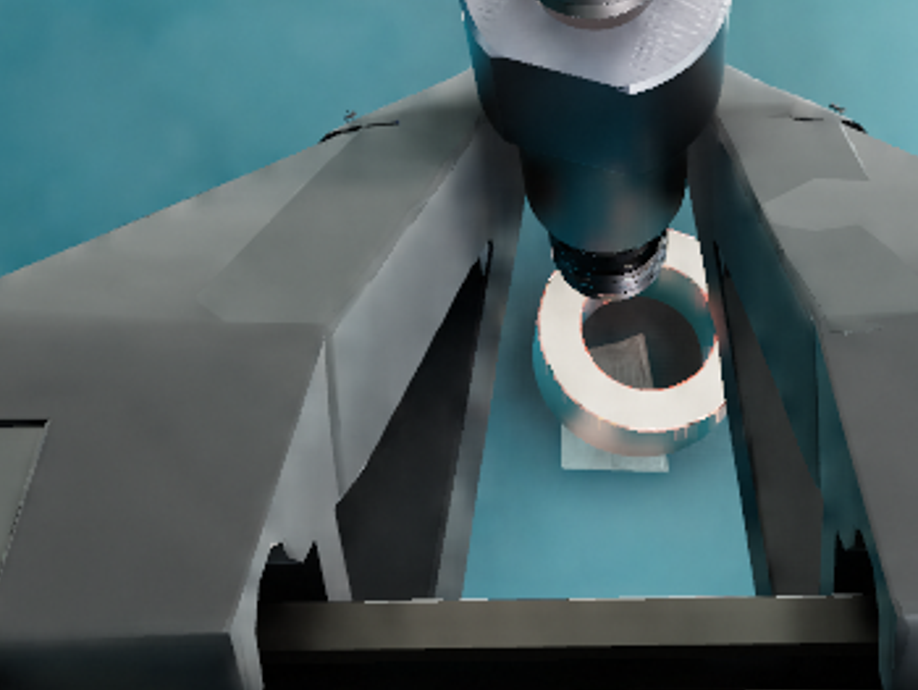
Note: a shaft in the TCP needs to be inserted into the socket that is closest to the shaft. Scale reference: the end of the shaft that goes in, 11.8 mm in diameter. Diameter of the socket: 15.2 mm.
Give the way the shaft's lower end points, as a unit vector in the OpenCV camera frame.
[-0.04, 0.35, 0.93]
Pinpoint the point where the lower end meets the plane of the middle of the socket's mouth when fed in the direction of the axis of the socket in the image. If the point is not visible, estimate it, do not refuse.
(592, 327)
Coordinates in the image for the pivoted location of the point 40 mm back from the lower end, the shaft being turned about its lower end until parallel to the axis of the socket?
(661, 55)
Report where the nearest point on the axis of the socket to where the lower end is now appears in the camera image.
(673, 253)
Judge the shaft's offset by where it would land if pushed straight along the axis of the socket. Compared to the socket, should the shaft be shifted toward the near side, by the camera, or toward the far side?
Toward the far side, 2.1 mm.
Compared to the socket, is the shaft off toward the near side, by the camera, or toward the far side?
Toward the near side, 2.1 mm.
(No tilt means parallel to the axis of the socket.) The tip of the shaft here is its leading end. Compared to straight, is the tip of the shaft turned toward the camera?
No
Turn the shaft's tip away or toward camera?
toward
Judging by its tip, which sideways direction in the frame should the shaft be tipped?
Left
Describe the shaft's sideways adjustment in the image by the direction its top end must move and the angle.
Right, 6°
